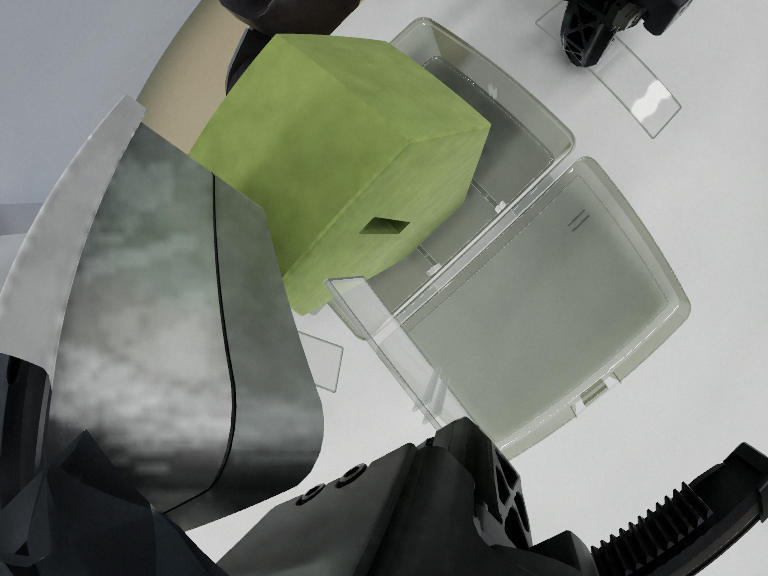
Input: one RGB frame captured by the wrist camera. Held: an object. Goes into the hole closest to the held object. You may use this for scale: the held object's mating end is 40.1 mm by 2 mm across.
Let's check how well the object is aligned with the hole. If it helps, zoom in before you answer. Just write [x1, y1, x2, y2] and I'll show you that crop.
[180, 150, 490, 460]
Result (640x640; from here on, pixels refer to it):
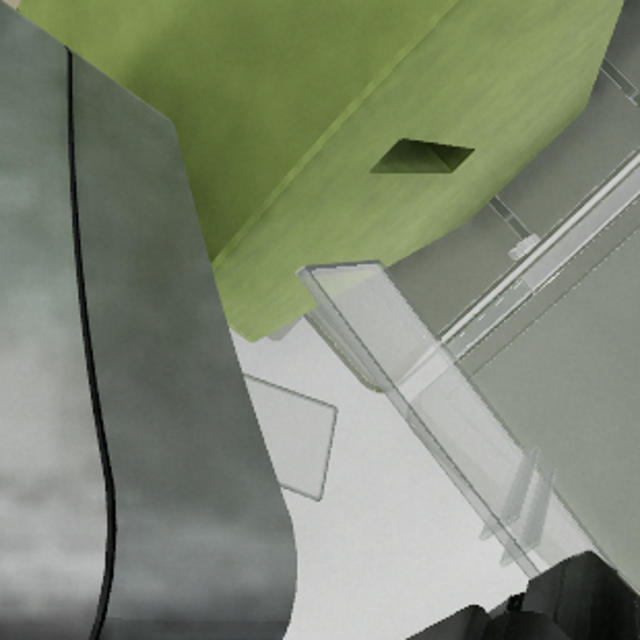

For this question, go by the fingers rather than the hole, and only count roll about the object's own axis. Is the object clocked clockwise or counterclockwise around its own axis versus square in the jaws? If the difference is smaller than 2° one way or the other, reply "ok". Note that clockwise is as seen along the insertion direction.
ok

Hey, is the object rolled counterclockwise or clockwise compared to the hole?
Clockwise

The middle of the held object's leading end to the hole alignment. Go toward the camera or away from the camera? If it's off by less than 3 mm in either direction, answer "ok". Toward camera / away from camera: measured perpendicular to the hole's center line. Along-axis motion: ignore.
Toward

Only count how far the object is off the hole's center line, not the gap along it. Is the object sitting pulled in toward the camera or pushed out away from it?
Pushed out away from the camera, 9.1 mm.

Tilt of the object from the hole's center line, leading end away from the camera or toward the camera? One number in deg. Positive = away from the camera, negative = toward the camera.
1

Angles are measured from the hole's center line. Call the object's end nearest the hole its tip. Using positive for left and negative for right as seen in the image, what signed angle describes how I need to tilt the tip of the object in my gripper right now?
4°

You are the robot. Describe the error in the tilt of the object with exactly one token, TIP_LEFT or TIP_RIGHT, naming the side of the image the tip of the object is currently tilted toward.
TIP_RIGHT

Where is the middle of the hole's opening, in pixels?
(430, 158)

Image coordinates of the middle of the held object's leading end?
(343, 265)

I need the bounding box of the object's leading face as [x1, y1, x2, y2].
[294, 259, 380, 273]

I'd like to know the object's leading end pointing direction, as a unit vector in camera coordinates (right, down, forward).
[-0.60, -0.79, 0.11]

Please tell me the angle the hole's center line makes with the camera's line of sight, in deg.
77°

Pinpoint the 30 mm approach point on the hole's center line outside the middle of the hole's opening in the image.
(549, 288)

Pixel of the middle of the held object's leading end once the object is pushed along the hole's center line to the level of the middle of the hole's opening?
(337, 257)

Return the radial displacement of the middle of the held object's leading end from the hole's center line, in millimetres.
25.9 mm
